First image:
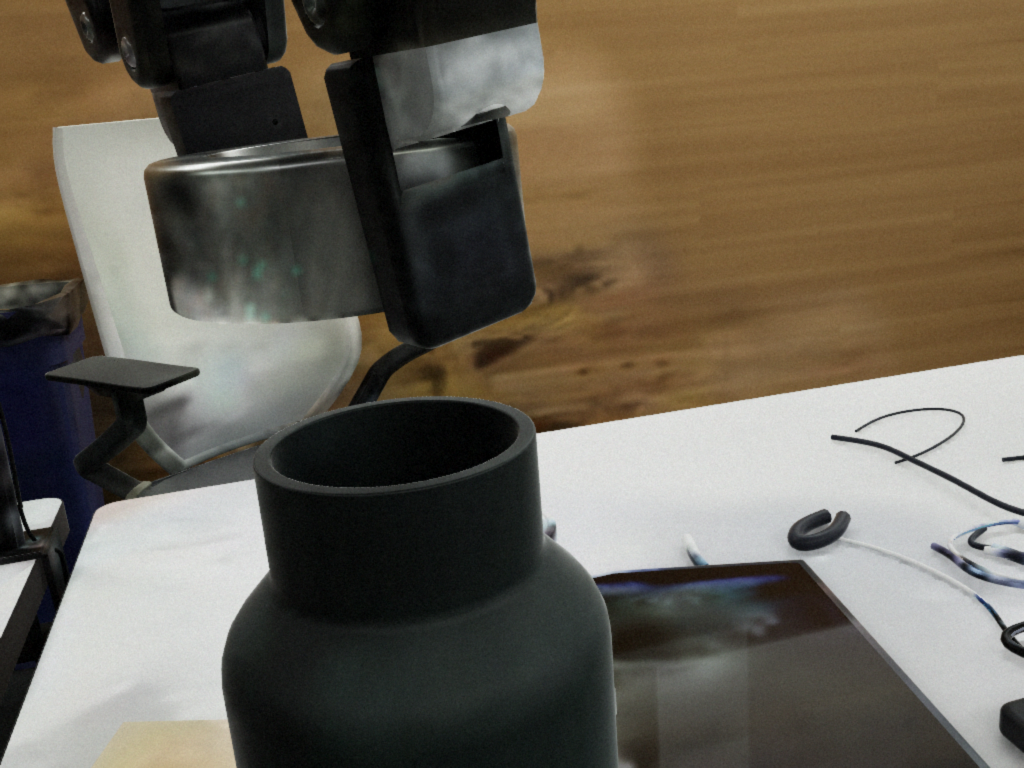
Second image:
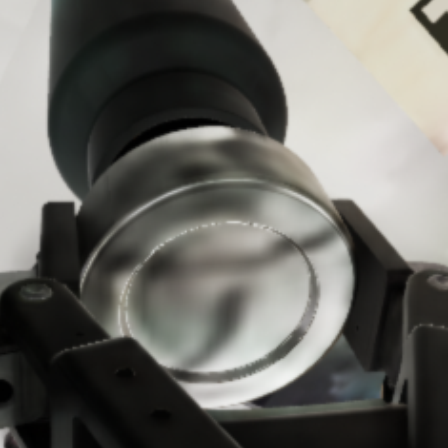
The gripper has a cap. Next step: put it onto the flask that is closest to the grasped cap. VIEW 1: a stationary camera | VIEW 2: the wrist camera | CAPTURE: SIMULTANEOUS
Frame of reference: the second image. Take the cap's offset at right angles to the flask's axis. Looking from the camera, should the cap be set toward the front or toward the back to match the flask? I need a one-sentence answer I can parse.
It should be set toward the back.

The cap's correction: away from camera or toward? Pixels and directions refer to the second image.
Away from the camera.

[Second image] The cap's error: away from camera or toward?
Toward the camera.
